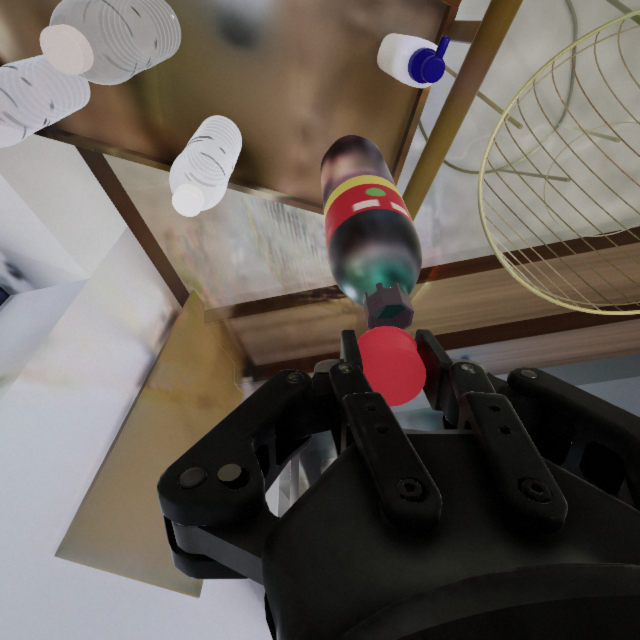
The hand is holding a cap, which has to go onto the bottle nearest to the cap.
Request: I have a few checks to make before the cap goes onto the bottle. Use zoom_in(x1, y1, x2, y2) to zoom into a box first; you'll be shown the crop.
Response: zoom_in(310, 290, 480, 460)
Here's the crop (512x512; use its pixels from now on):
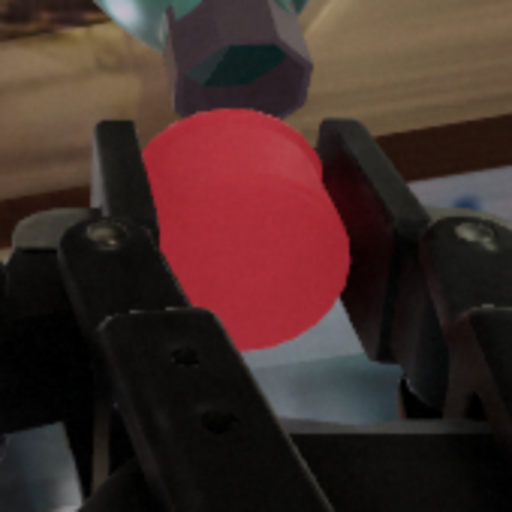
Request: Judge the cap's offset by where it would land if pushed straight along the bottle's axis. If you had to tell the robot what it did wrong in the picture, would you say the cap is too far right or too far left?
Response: I'd say it's too far left.
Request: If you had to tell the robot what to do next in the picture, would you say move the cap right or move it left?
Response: I'd say move it right.
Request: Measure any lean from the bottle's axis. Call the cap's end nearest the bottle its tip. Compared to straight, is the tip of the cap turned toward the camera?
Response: No
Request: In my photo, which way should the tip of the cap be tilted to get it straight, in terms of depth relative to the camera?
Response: Toward the camera
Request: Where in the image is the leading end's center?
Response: (224, 199)
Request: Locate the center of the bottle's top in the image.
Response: (241, 89)
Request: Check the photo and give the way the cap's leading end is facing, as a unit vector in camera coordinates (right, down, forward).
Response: [0.01, -0.39, 0.92]
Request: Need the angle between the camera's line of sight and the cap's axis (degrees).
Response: 31°
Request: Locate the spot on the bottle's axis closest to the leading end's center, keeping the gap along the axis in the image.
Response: (271, 198)
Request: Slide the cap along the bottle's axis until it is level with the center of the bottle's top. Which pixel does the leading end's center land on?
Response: (199, 90)
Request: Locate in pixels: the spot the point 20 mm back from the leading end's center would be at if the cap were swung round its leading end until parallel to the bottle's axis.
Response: (247, 303)
